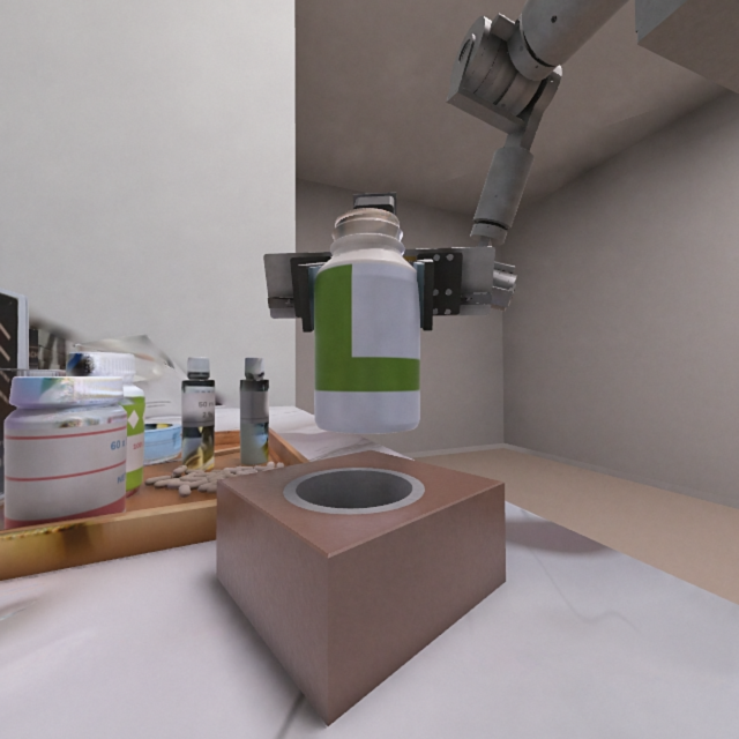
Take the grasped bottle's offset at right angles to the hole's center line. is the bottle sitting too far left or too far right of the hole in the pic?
too far right
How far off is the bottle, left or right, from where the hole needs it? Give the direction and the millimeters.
5.9 mm right
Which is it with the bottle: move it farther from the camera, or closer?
Move it closer to the camera, 7.9 mm.
